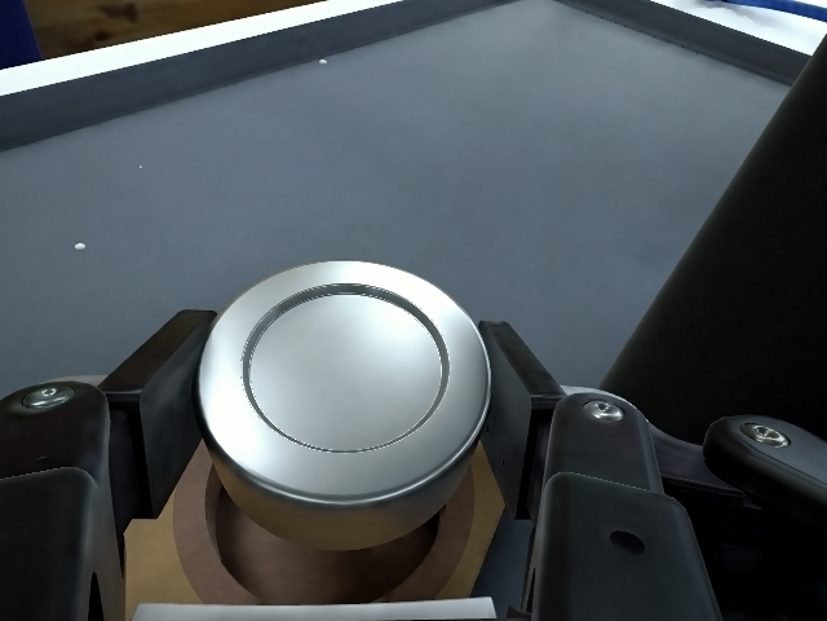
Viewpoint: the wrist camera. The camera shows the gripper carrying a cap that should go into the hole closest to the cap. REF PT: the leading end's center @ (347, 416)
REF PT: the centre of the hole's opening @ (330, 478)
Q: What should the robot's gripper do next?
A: Move the cap 4.1 mm left and 4.3 mm towards the camera. Then slide it straight in.

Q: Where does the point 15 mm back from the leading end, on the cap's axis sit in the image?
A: (348, 377)

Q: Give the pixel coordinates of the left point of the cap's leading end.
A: (212, 421)

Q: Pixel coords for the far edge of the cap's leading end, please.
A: (344, 318)

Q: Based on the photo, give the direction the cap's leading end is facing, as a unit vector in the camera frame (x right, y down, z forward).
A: [-0.11, 0.66, 0.74]

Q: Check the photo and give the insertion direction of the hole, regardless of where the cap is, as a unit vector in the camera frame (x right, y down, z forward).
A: [-0.10, 0.67, 0.73]

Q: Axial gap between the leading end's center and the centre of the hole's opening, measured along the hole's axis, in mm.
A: 22.1 mm

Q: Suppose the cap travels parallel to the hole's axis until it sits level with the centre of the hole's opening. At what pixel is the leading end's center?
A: (346, 461)
